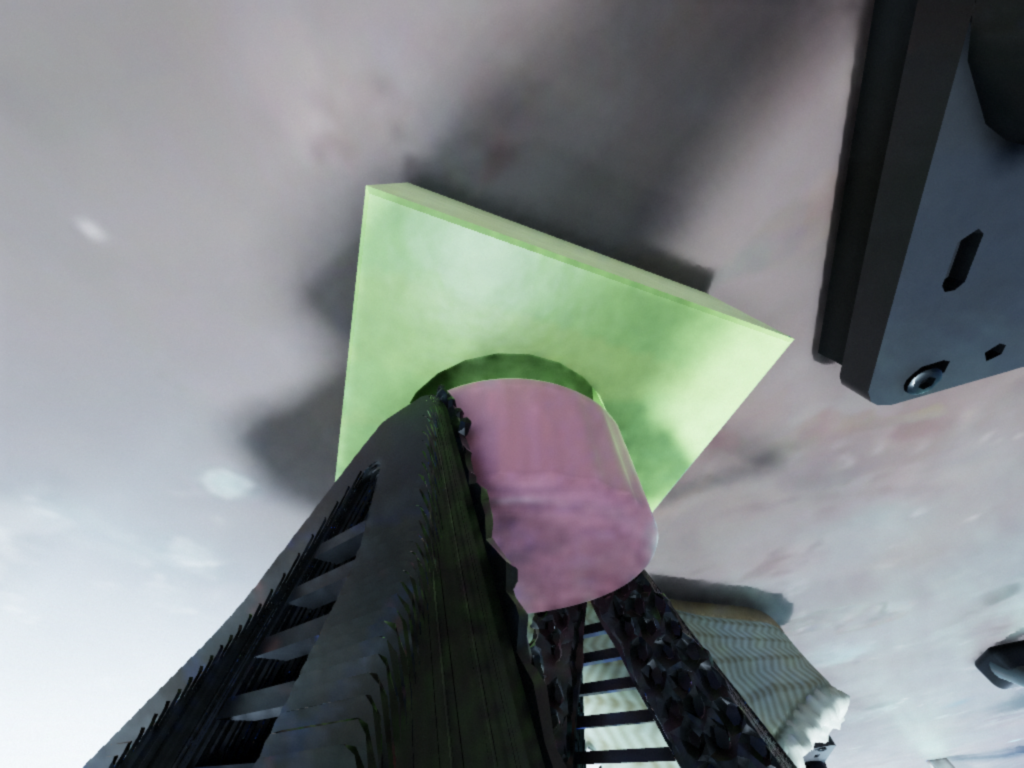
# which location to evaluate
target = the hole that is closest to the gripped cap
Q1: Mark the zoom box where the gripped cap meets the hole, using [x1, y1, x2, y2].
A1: [320, 200, 770, 650]
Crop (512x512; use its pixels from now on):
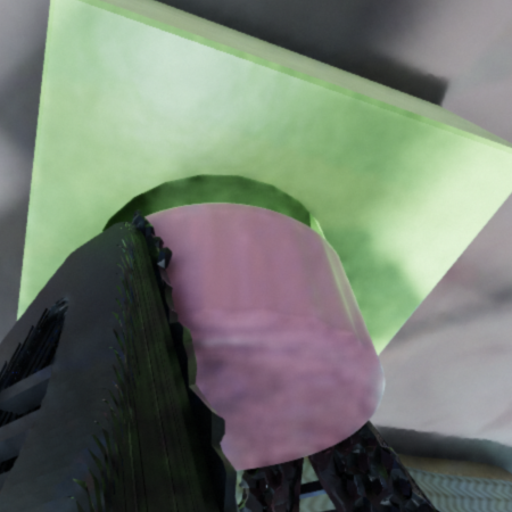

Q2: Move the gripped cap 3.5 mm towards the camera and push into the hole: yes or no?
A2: No. That move goes the wrong way. Tilt the gripped cap's rear end 9° towards the camera, pivoting on its leading end. Shift the gripped cap 3.5 mm away from the camera. Then push it straight in.

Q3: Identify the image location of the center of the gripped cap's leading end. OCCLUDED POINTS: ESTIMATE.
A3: x=212, y=293

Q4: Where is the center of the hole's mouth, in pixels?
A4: x=212, y=281

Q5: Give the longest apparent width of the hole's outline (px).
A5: 240

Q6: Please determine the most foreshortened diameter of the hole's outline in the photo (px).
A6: 183

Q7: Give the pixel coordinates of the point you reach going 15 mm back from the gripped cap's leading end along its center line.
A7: x=215, y=362

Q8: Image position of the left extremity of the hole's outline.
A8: x=92, y=291

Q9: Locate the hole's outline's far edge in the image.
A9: x=218, y=357

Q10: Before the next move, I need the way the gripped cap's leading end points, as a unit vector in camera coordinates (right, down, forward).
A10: [-0.05, -0.66, 0.75]

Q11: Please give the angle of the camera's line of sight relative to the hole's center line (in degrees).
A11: 42

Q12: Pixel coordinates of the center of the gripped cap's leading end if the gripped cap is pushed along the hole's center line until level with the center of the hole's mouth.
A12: x=210, y=269
